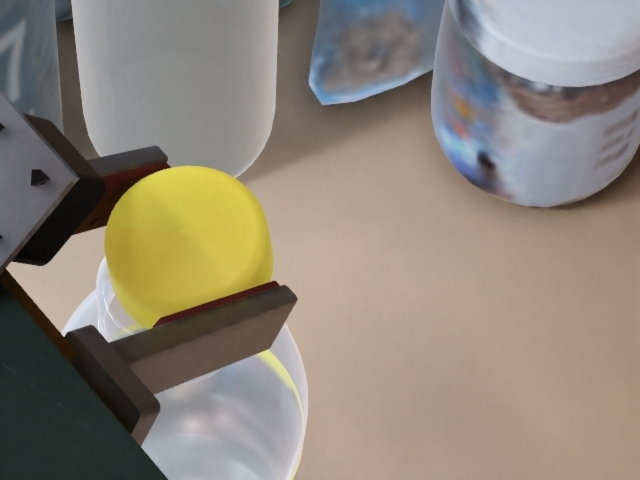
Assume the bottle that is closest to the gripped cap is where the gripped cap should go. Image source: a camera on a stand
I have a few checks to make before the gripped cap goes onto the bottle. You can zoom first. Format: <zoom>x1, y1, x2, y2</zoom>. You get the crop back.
<zoom>20, 70, 390, 440</zoom>
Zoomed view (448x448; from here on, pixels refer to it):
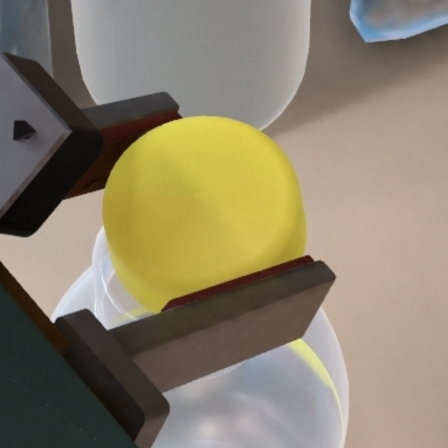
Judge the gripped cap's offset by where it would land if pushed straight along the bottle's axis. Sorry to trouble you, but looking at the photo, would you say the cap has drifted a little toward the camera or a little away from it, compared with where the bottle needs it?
away
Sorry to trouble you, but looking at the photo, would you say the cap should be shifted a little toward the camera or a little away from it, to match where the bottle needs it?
toward
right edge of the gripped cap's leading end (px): (307, 229)
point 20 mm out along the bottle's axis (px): (180, 210)
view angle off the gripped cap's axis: 27°
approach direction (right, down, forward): [-0.04, 0.51, 0.86]
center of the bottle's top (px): (182, 260)
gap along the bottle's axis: 3 mm
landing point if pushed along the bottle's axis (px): (208, 244)
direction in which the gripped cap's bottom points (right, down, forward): [0.04, 0.46, 0.89]
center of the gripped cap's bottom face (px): (208, 237)
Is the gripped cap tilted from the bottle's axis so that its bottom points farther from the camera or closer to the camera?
farther
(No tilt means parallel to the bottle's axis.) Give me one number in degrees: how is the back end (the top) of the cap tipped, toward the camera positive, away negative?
+3°
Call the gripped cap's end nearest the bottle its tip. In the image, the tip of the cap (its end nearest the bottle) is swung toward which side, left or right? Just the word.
right
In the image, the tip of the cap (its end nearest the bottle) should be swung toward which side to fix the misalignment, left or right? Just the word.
left
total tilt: 5°
